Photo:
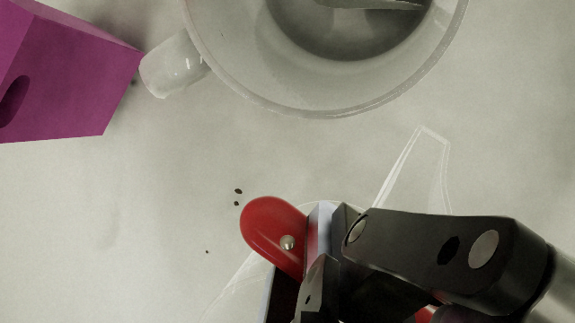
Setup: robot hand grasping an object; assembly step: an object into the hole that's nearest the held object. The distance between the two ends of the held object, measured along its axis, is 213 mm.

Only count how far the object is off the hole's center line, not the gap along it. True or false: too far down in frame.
False
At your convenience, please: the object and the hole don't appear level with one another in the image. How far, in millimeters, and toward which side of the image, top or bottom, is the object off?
Toward the top, 7 mm
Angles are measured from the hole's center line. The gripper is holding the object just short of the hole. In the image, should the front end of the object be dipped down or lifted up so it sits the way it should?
down
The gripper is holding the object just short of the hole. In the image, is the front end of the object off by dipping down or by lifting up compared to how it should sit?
up
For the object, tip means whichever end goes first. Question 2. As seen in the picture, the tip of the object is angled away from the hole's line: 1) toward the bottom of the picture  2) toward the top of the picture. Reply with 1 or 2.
2
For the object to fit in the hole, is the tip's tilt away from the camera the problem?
Yes
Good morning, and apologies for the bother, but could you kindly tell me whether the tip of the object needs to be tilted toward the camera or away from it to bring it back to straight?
Toward
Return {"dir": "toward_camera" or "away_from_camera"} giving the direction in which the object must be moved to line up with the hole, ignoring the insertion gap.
{"dir": "away_from_camera"}
